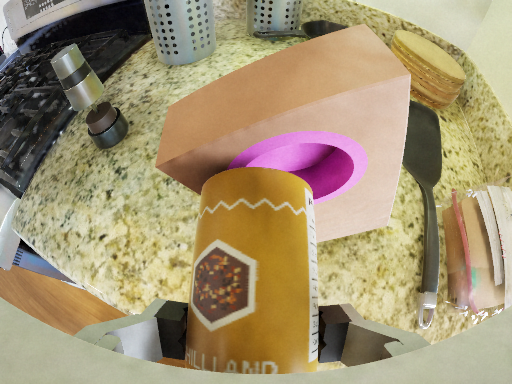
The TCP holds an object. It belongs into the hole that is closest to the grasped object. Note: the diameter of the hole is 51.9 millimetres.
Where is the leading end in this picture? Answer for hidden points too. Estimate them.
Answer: (257, 196)
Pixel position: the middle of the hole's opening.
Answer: (297, 179)
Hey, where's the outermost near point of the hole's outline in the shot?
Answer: (298, 143)
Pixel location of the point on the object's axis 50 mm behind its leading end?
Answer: (253, 316)
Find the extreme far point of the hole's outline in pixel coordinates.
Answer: (296, 203)
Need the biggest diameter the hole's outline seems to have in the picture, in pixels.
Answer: 116 px
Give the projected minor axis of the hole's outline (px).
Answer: 59 px
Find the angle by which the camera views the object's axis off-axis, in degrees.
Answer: 64°
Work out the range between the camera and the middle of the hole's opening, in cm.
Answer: 10.4 cm
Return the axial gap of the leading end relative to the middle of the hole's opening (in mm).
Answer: 6 mm
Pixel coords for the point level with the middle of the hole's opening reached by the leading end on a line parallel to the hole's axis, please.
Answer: (256, 185)
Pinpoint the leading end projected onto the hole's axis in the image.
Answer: (299, 191)
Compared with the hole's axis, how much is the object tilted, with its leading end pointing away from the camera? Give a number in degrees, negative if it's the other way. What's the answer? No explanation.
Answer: 1
